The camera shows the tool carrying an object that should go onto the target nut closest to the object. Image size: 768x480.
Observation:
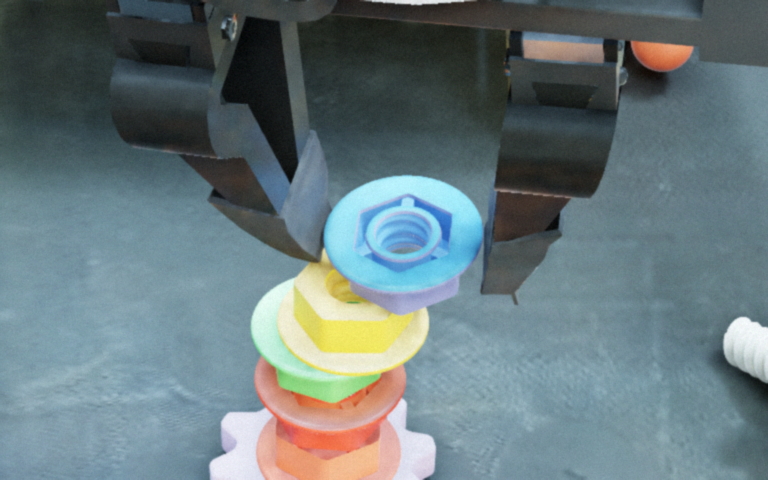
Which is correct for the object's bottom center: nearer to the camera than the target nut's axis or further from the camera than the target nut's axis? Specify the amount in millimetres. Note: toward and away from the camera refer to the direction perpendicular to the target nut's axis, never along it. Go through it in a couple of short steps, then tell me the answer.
Bottom at [406, 269], target nut at [353, 282]
Gap along the axis ≈ 3.2 mm
Pushed straight on, it lands at [405, 280]
Its miss has a component of 4.2 px further from the camera
Scale that way ≈ 3.06 px/mm
Offset = 4.2 / 3.06 = 1.4 mm
Final answer: further, 1.4 mm
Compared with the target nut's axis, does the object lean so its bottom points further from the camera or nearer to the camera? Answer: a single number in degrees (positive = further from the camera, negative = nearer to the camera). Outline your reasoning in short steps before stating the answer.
If it were straight, the object would be seen about 47° from end-on
It's seen about 42° from end-on
Its tail end leans 47 - 42 = 5° nearer to the camera, so its bottom points further from the camera
Final answer: +5
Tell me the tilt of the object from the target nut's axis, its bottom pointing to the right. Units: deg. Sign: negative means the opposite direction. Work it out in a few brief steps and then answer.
Bottom at [406, 269]
10 mm back along its center line: [403, 239]
If it were straight, that would be at [407, 236]
The difference has a component of 4.0 px to the left
At about 4.59 px/mm, that's 4.0 / 4.59 = 0.9 mm
Its tail end leans asin(0.9 / 10) = 5° that way, so its bottom points to the right
Final answer: +5
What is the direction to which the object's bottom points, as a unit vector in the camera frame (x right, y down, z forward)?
[0.06, 0.68, 0.73]
